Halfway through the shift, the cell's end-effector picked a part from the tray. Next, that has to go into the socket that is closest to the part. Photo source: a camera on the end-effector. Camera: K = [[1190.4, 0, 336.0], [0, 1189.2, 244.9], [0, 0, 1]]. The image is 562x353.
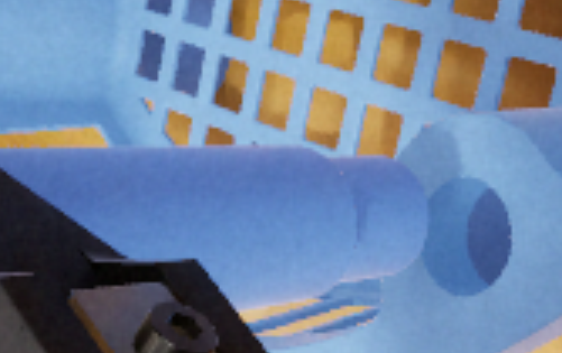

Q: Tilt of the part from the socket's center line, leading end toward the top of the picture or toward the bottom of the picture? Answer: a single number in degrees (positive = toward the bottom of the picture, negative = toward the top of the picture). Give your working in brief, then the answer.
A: Leading end at (382,215)
50 mm back along its center line: (129,237)
If it were straight, that would be at (95,211)
The difference has a component of 26.0 px toward the bottom of the picture
At about 8.46 px/mm, that's 26.0 / 8.46 = 3.1 mm
Its rear end leans asin(3.1 / 50) = 4° that way, so its leading end points toward the top of the picture
=> -4
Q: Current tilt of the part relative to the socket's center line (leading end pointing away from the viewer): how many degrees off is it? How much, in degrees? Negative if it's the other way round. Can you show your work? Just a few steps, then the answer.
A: If it were straight, the part would be seen about 43° from end-on
It's seen about 36° from end-on
Its rear end leans 43 - 36 = 7° toward the viewer, so its leading end points away from the viewer
=> 7
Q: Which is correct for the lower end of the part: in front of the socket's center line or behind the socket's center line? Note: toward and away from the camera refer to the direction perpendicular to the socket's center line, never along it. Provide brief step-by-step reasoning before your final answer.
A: Leading end at (382,215), socket at (463,236)
Gap along the axis ≈ 16.4 mm
Pushed straight in, it lands at (453,216)
Its miss has a component of 9.7 px away from the viewer
Scale that way ≈ 4.88 px/mm
Offset = 9.7 / 4.88 = 2.0 mm
=> Behind
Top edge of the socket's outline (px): (463,176)
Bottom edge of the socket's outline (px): (462,296)
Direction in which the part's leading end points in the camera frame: [0.62, -0.07, 0.78]
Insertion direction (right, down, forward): [0.72, -0.01, 0.70]
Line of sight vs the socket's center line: 40°
